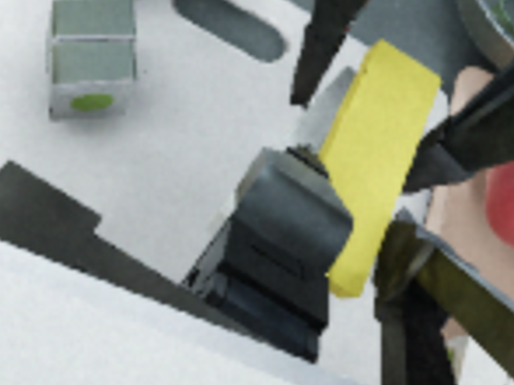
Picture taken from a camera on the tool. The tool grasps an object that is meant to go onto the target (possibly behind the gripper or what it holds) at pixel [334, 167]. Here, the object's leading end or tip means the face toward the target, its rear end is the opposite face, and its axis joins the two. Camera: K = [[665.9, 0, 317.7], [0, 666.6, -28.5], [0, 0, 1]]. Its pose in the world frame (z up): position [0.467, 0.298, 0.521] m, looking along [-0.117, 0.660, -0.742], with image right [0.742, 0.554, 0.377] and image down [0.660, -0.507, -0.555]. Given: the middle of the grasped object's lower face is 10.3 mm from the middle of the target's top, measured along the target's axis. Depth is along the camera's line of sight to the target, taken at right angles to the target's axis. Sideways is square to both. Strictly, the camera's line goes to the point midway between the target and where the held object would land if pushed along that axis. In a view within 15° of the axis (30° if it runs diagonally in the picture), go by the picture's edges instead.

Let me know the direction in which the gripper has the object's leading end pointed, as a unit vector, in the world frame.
[-0.08, 0.06, -1.00]
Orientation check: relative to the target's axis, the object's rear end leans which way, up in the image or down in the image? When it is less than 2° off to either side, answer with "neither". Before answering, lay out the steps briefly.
Leading end at (357, 162)
10 mm back along its center line: (372, 154)
If it were straight, that would be at (371, 151)
The difference has a component of 3.0 px down in the image
At about 3.49 px/mm, that's 3.0 / 3.49 = 0.9 mm
Its rear end leans asin(0.9 / 10) = 5° that way, so its leading end points up in the image
Answer: down
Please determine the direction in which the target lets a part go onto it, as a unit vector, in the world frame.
[0.00, 0.00, -1.00]
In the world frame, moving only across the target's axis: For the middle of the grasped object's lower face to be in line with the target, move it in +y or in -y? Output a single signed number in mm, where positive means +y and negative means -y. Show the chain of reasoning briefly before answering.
Move down in the image ≈ -3.4 mm, along [0.98, -0.19, 0.00]
Move away from the camera ≈ -1.3 mm, along [0.19, 0.98, 0.00]
y: -3.4 × -0.19 + -1.3 × 0.98 = -0.6 mm
Answer: -0.6
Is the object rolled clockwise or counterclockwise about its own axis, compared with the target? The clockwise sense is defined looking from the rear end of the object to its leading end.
counterclockwise
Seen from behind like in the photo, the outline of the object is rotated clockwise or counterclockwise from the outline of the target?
counterclockwise
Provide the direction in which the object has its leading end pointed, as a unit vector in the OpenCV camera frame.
[-0.40, 0.47, 0.78]
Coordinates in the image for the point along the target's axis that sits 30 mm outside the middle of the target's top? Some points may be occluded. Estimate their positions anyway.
(375, 131)
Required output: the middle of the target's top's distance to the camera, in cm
22.2 cm
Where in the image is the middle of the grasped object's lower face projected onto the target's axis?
(347, 156)
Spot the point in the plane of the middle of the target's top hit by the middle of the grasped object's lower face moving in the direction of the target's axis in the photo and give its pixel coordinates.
(343, 173)
